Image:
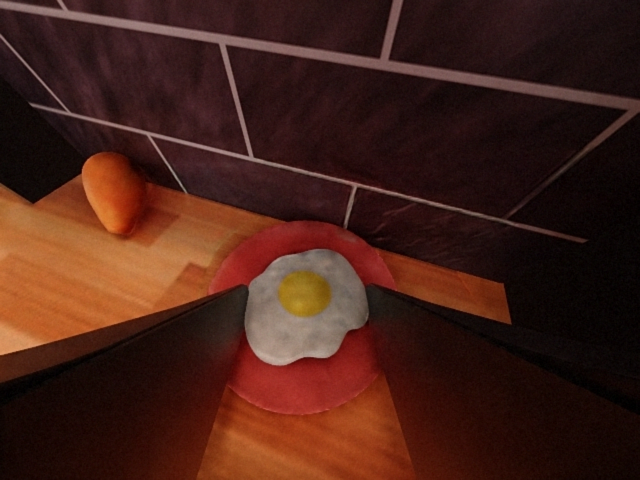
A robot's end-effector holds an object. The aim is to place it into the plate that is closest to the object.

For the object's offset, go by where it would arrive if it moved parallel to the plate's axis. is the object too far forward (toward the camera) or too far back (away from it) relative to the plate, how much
too far forward, 4 mm

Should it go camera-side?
No.

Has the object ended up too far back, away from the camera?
No

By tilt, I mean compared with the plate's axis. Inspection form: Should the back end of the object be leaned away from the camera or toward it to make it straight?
The back end should be leaned 7.7° toward the camera.

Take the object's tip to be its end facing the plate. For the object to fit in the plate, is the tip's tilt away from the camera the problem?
No
